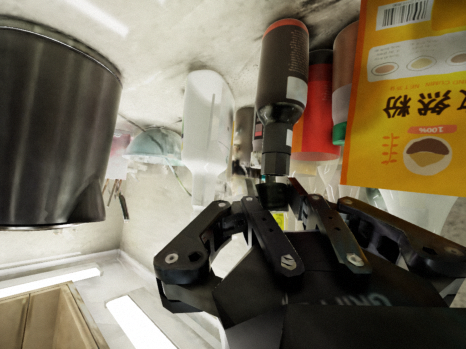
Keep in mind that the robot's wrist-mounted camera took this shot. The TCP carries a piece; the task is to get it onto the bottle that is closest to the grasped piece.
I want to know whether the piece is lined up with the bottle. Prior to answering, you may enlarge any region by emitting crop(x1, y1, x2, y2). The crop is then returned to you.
crop(210, 160, 310, 260)
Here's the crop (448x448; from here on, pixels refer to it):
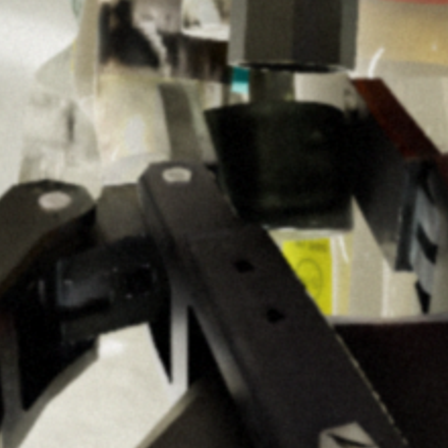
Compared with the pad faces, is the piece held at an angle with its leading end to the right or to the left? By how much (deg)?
1 degree left
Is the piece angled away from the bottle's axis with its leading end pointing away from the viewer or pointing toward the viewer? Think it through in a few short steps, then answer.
If it were straight, the piece would be seen about 88° from end-on
It's seen about 79° from end-on
Its rear end leans 88 - 79 = 9° toward the viewer, so its leading end points away from the viewer
Answer: away
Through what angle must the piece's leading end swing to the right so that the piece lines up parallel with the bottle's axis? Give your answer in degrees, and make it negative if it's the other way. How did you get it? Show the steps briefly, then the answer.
Leading end at (261, 118)
20 mm back along its center line: (270, 214)
If it were straight, that would be at (255, 214)
The difference has a component of 14.6 px to the right
At about 4.98 px/mm, that's 14.6 / 4.98 = 2.9 mm
Its rear end leans asin(2.9 / 20) = 8° that way, so its leading end points to the left
Answer: +8
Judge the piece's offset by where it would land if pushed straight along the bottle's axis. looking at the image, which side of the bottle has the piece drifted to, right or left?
left
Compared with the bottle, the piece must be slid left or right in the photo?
Right
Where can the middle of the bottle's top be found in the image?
(289, 67)
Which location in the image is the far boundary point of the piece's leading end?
(264, 132)
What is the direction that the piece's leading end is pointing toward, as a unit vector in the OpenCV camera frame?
[-0.03, -0.96, 0.27]
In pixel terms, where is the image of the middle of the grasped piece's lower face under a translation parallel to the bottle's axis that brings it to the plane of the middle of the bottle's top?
(265, 58)
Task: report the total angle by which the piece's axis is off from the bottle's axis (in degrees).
13
